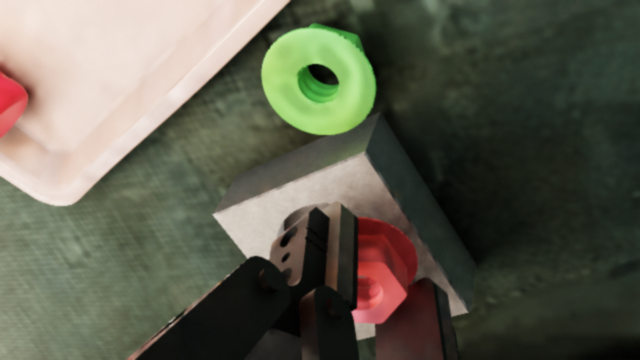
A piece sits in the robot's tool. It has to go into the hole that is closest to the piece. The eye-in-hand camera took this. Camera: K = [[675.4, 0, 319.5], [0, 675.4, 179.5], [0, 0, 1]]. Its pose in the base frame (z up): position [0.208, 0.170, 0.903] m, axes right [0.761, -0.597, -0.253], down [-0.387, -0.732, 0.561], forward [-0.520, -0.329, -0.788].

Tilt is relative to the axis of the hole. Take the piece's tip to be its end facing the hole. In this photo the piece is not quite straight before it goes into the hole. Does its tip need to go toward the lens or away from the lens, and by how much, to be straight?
Toward the lens, 2.4°
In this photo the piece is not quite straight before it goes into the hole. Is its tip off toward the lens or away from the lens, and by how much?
Away from the lens, 2.4°
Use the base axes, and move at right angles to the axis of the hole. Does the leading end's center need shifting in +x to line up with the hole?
No
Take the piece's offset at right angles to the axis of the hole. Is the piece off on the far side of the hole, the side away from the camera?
No
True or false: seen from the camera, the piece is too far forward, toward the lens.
True
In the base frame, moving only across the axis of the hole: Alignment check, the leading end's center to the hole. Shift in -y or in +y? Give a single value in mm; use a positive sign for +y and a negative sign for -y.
-0.4
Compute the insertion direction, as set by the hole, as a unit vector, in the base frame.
[0.00, 0.00, -1.00]
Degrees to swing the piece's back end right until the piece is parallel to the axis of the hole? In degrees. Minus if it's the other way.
-9.8
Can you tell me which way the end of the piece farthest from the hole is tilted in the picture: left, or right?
Right
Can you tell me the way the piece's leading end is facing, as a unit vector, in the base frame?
[-0.14, 0.11, -0.98]
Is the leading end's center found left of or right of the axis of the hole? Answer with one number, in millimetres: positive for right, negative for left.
7.3
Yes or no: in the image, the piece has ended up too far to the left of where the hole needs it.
No
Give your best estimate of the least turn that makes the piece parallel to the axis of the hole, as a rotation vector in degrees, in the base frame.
[-6, -8, 0]
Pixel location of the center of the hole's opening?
[336, 254]
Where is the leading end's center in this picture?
[360, 261]
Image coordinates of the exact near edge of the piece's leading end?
[375, 217]
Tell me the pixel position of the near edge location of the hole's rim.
[351, 207]
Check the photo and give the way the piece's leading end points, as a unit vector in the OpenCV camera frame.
[0.08, -0.57, 0.81]
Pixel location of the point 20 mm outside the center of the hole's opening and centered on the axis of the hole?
[320, 299]
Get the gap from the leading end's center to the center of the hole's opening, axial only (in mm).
9.5
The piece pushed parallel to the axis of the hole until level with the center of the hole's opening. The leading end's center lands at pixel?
[366, 240]
